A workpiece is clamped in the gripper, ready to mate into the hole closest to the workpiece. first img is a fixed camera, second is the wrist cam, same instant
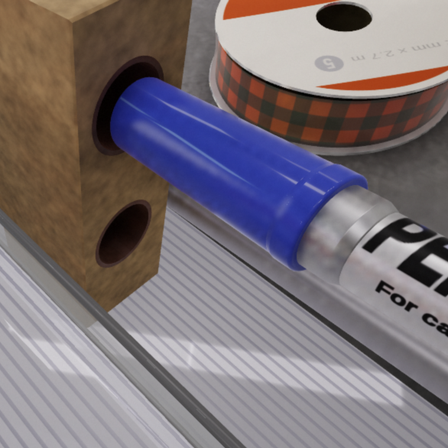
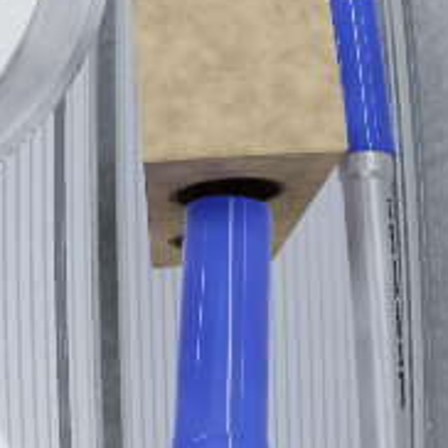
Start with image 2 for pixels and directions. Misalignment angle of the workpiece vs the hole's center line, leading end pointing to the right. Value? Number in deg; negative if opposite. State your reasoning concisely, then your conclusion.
Leading end at (228, 209)
30 mm back along its center line: (222, 369)
If it were straight, that would be at (243, 370)
The difference has a component of 19.7 px to the left
At about 5.64 px/mm, that's 19.7 / 5.64 = 3.5 mm
Its tail end leans asin(3.5 / 30) = 7° that way, so its leading end points to the right
Answer: 7
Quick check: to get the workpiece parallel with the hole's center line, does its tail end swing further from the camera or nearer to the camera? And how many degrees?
6 degrees further
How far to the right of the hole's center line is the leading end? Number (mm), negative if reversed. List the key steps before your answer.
Leading end at (228, 209), hole at (228, 193)
Gap along the axis ≈ 3.0 mm
Pushed straight in, it lands at (226, 193)
Its miss has a component of 1.3 px to the left
Scale that way ≈ 5.51 px/mm
Offset = 1.3 / 5.51 = 0.2 mm
Answer: -0.2
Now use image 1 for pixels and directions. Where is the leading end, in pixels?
(138, 114)
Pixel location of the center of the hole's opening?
(129, 108)
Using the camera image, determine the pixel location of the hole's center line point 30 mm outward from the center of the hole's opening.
(244, 173)
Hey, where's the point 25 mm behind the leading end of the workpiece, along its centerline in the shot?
(225, 165)
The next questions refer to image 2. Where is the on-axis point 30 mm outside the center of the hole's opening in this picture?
(242, 354)
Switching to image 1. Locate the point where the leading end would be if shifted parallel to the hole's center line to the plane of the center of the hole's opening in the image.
(128, 108)
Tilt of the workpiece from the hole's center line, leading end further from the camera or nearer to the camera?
further
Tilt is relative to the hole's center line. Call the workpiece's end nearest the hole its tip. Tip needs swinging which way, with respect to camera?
Toward the camera.
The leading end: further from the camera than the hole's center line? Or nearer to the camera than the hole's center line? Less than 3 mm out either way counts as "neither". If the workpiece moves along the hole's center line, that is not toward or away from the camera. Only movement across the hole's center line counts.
neither
